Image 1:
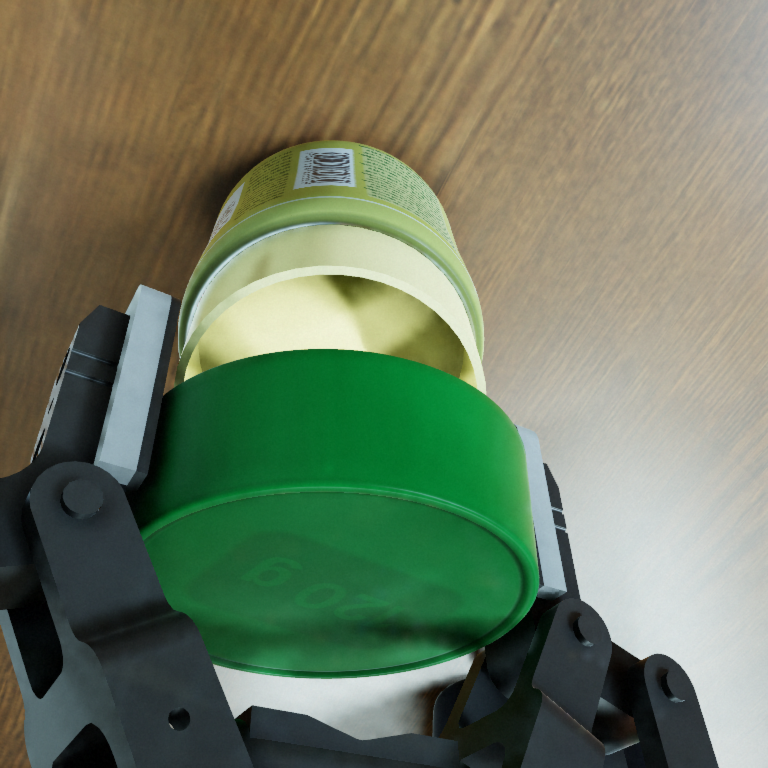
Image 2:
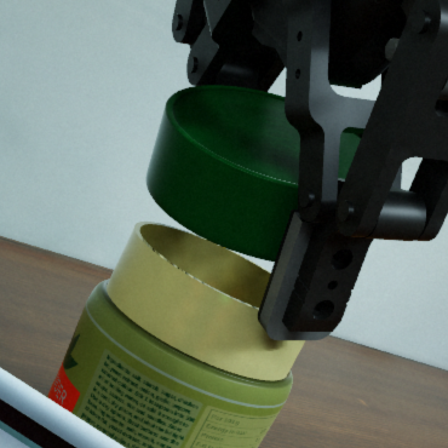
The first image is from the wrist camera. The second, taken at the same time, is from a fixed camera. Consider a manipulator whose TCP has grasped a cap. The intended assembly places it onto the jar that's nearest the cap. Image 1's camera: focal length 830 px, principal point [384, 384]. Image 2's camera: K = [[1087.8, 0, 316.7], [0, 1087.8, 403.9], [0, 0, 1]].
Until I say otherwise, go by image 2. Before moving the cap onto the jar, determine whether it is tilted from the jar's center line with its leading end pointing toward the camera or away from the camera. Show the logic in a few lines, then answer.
If it were straight, the cap would be seen about 82° from end-on
It's seen about 66° from end-on
Its rear end leans 82 - 66 = 16° toward the camera, so its leading end points away from the camera
Final answer: Away
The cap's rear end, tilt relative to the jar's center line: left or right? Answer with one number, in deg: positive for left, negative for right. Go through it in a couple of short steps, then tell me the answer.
Leading end at [259, 205]
20 mm back along its center line: [278, 143]
If it were straight, that would be at [290, 143]
The difference has a component of 11.1 px left
At about 3.48 px/mm, that's 11.1 / 3.48 = 3.2 mm
Its rear end leans asin(3.2 / 20) = 9° that way, so its leading end points right
Final answer: +9
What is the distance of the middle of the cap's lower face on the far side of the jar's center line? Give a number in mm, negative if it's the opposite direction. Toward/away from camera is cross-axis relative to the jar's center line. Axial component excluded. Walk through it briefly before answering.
Image 2: leading end at [259, 205], jar at [228, 270]
Image 1: leading end at [329, 480], jar at [331, 409]
Let g be the gap along the axis, d the offset away from image 2's camera, and s the offset to the right in image 2
s ≈ -0.3 mm
In image 2 it looks 21.5 mm out along the axis: 0.98 g + 0.21 d = 21.5
In image 1 it looks 12.4 mm out along the axis: 0.55 g - 0.73 d - 0.41 s = 12.4
Solving: g = 22.0 mm, d = -0.2 mm
Final answer: -0.2
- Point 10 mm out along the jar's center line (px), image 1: [330, 439]
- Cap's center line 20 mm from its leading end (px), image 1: [326, 585]
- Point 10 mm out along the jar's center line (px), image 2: [242, 241]
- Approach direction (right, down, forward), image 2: [-0.46, 0.84, 0.28]
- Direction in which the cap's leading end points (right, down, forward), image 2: [-0.29, 0.79, 0.54]
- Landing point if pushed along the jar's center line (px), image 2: [227, 270]
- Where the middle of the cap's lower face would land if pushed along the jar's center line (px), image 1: [330, 411]
